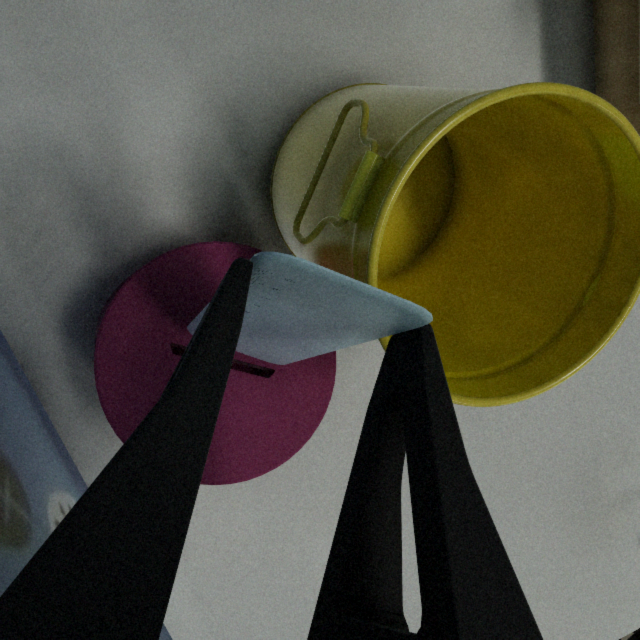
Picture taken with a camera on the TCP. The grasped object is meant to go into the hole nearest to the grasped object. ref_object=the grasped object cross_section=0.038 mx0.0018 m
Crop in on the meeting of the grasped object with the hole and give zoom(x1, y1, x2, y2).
zoom(60, 140, 400, 480)
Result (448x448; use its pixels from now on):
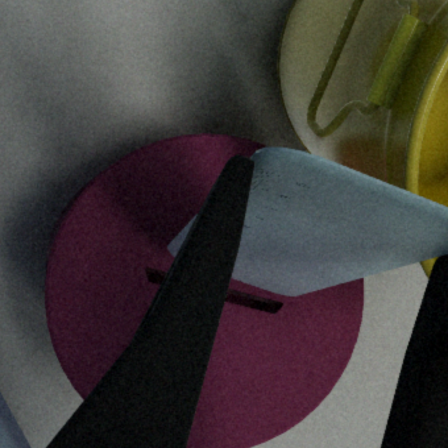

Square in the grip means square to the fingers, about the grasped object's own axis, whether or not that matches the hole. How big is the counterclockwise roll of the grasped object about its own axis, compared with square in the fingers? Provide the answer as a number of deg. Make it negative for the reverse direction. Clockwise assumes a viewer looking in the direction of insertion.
-1.7

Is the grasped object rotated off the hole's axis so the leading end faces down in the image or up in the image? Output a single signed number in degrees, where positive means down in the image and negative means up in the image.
3.8

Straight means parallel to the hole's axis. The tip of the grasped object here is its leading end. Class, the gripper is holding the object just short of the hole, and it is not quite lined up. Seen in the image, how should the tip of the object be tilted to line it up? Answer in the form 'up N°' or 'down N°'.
up 3.8°

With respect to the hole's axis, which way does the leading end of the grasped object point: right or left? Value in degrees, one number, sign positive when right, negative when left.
0.7

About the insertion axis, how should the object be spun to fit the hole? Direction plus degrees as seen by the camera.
CCW 4.2°

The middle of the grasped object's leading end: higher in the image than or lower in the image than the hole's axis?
Higher
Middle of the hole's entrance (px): (214, 291)
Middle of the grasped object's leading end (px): (229, 275)
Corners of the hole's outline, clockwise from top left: (146, 266), (282, 302), (279, 315), (142, 280)
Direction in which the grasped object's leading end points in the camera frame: [-0.32, 0.14, 0.94]
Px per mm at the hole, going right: 3.6

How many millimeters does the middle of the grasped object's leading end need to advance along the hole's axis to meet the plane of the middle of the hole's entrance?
Can't tell exactly when looking along the axis: about 0 to 24 mm. A look from the side would help.
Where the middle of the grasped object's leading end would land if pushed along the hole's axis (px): (225, 275)
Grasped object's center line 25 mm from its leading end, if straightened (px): (250, 272)
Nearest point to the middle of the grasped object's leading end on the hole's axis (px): (219, 291)
